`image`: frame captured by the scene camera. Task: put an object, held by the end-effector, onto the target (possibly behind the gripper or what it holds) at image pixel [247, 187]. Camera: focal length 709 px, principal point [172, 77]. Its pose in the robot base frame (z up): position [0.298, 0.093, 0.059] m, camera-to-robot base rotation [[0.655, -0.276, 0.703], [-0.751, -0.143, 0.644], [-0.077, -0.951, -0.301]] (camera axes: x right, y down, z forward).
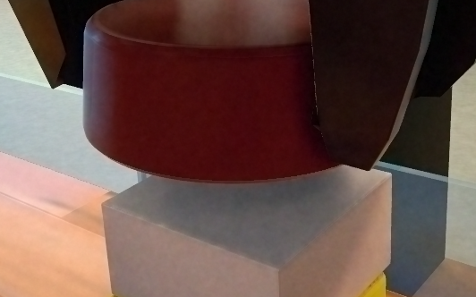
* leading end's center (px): [231, 123]
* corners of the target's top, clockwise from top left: [97, 203], [226, 132], [395, 172], [278, 271]
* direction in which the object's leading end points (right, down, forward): [0.03, 0.96, 0.29]
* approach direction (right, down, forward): [0.08, 0.95, 0.30]
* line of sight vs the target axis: 63°
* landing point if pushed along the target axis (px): [234, 178]
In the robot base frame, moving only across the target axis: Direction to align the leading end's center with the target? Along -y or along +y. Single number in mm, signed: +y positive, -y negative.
-3
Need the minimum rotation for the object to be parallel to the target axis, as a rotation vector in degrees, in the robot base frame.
[-2, -2, 0]
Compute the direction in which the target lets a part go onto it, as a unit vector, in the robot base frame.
[0.00, 0.00, -1.00]
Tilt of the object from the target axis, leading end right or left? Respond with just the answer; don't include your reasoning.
left
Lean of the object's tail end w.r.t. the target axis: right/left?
right
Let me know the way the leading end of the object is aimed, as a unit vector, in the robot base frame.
[-0.04, 0.03, -1.00]
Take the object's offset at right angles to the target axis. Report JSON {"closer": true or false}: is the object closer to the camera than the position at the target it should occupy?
{"closer": false}
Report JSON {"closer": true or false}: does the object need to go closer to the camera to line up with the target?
{"closer": true}
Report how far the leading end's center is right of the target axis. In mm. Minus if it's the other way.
-2
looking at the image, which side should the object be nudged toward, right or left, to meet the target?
right
